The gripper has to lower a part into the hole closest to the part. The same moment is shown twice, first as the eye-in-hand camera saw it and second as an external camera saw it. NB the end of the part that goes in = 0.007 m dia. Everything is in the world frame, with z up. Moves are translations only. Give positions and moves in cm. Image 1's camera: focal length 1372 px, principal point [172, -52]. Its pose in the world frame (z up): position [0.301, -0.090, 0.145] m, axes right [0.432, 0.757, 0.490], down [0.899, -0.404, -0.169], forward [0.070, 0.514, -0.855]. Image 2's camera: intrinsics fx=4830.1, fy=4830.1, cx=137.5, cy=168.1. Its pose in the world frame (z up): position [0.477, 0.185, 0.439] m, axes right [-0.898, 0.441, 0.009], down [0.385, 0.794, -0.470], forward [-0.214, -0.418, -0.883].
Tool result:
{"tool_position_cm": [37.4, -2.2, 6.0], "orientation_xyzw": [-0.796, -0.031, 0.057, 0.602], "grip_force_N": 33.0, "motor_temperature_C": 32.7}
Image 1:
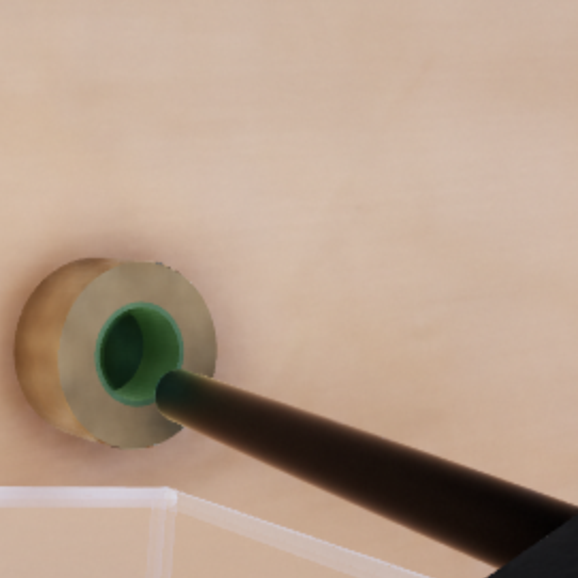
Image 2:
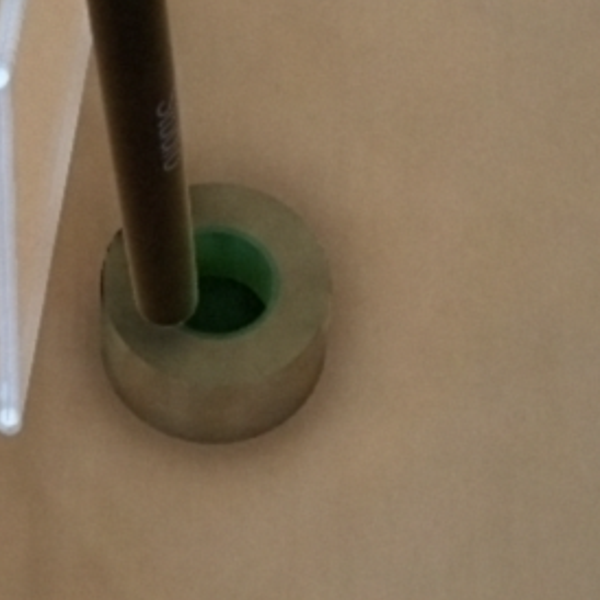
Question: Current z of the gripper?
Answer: 6.0 cm
